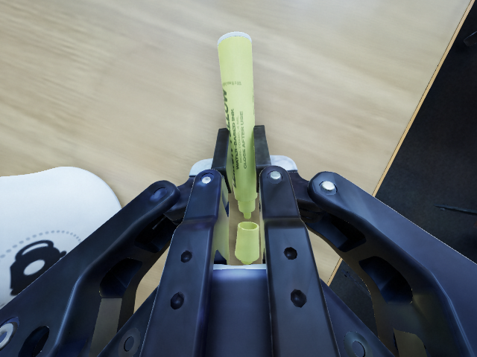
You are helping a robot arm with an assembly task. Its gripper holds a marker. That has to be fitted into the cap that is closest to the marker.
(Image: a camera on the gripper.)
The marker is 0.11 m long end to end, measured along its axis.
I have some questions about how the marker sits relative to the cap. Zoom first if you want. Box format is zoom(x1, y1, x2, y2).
zoom(190, 150, 290, 250)
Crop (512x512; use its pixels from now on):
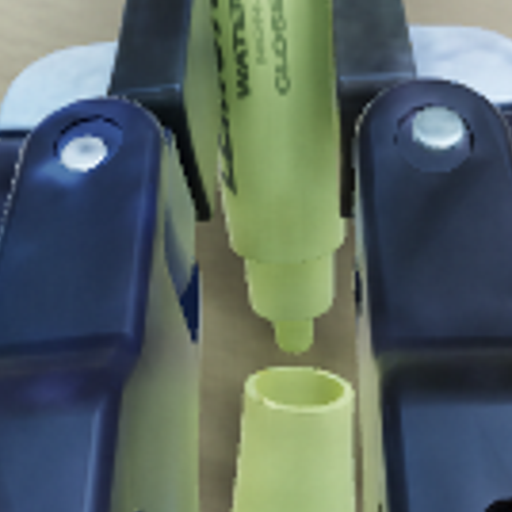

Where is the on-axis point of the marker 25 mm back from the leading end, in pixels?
(284, 200)

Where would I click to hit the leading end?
(296, 354)

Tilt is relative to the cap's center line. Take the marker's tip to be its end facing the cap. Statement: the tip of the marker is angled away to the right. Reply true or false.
true

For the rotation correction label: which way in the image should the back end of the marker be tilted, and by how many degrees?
Right, 6°

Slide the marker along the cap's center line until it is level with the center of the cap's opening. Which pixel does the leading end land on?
(294, 379)

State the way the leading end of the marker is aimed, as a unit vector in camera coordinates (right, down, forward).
[0.08, 0.95, 0.31]

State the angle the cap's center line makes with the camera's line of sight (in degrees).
67

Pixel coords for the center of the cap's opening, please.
(298, 387)

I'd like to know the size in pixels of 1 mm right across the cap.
6.8

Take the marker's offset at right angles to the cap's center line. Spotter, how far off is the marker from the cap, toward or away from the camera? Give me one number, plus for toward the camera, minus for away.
-2.9 mm

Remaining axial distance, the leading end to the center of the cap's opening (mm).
3.9 mm

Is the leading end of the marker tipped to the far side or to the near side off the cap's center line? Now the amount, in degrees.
13° to the far side

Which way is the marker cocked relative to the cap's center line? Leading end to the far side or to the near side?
Far side
